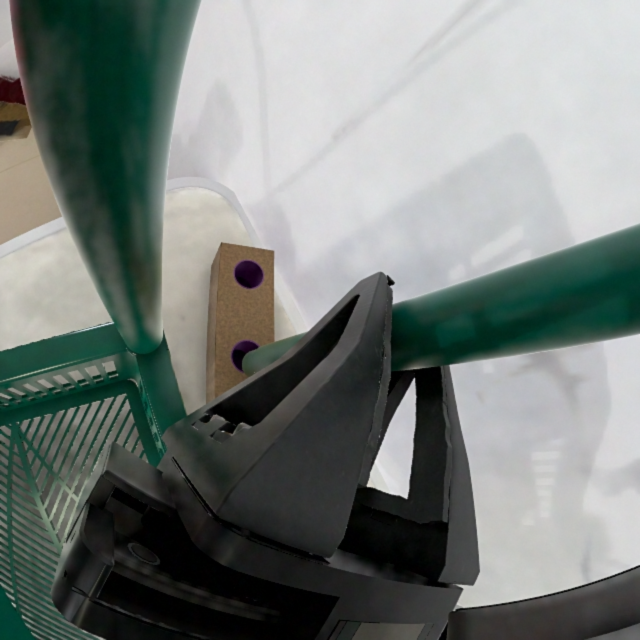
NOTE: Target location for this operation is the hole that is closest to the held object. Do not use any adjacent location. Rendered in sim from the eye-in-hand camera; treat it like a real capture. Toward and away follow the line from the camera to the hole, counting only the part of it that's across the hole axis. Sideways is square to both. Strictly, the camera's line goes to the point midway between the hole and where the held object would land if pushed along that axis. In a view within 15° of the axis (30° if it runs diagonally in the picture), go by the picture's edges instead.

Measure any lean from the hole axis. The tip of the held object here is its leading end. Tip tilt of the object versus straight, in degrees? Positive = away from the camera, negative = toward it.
-2°
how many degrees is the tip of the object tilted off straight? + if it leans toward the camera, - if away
+2°
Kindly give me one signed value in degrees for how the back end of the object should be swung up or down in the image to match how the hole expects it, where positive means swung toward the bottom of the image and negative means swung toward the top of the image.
-6°
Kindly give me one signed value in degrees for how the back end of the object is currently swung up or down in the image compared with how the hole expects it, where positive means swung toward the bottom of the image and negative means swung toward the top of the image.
+6°
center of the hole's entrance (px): (247, 356)
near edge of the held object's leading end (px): (243, 372)
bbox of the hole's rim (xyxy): [232, 341, 262, 372]
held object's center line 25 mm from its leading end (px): (271, 362)
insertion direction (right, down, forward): [-0.45, 0.27, 0.85]
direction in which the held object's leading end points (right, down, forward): [-0.53, 0.19, 0.83]
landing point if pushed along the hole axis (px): (249, 368)
